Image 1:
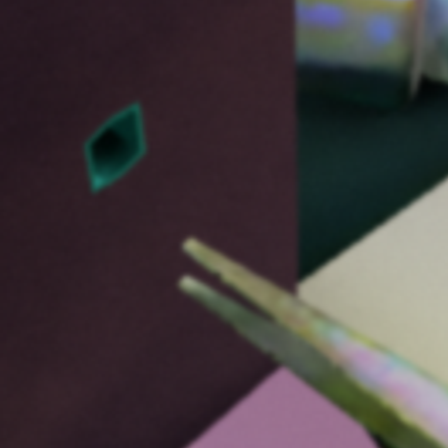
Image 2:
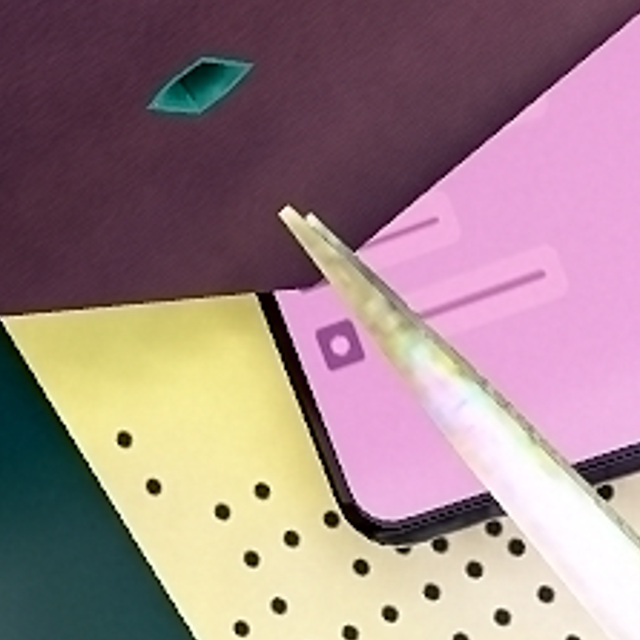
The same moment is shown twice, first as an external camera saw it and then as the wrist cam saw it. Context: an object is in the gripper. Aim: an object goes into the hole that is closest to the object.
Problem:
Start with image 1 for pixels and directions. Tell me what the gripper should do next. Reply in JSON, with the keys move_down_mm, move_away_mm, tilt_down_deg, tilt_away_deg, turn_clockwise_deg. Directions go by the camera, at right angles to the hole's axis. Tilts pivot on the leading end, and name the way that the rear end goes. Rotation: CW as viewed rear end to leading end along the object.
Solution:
{"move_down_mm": -5.0, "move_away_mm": -3.9, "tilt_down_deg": 4, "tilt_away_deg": -3, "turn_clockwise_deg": -12}
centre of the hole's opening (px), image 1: (115, 147)
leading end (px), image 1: (184, 261)
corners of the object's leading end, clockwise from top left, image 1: (182, 243), (191, 236), (185, 279), (176, 286)
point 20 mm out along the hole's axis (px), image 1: (253, 252)
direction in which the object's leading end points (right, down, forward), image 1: [-0.74, -0.54, 0.39]
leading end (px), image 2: (295, 212)
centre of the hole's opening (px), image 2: (200, 86)
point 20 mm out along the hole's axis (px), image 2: (330, 261)
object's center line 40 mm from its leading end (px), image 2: (567, 522)
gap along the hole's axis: 12.4 mm
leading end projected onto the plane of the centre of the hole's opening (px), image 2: (217, 107)
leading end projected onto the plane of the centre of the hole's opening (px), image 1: (101, 197)
